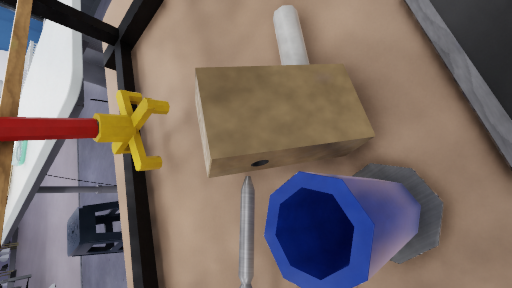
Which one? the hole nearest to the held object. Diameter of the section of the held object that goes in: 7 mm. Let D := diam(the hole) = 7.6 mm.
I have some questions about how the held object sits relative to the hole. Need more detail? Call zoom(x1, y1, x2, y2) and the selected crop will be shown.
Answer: zoom(200, 130, 310, 240)
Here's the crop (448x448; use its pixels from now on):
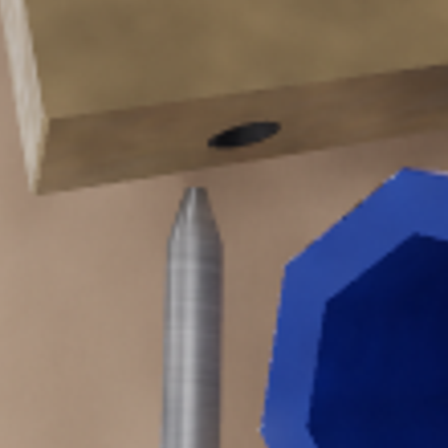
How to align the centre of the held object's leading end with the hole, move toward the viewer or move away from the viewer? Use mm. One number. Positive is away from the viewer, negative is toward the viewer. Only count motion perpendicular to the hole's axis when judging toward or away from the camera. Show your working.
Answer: Leading end at x=195, y=188, hole at x=244, y=135
Gap along the axis ≈ 3.1 mm
Pushed straight in, it lands at x=190, y=165
Its miss has a component of 16.3 px away from the viewer
Scale that way ≈ 2.24 px/mm
Offset = 16.3 / 2.24 = 7.3 mm
Final answer: -7.3
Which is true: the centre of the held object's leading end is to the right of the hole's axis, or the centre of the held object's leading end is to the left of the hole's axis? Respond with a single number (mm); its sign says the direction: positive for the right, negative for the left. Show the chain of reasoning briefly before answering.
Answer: Leading end at x=195, y=188, hole at x=244, y=135
Gap along the axis ≈ 3.1 mm
Pushed straight in, it lands at x=190, y=165
Its miss has a component of 59.3 px to the left
Scale that way ≈ 8.17 px/mm
Offset = 59.3 / 8.17 = 7.3 mm
Final answer: -7.3
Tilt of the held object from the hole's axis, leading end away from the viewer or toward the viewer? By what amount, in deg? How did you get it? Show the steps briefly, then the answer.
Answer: If it were straight, the held object would be seen about 76° from end-on
It's seen about 79° from end-on
Its tail end leans 79 - 76 = 3° away from the viewer, so its leading end points toward the viewer
Final answer: toward, 3°
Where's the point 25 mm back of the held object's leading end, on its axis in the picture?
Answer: x=191, y=401
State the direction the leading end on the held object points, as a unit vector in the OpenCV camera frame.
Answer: [0.01, -0.95, 0.32]
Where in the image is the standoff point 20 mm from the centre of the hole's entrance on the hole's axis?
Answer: x=285, y=302
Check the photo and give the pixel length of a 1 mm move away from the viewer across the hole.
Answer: 2.4
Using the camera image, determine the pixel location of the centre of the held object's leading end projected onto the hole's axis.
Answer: x=250, y=160
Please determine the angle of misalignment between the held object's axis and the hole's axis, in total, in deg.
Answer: 14°
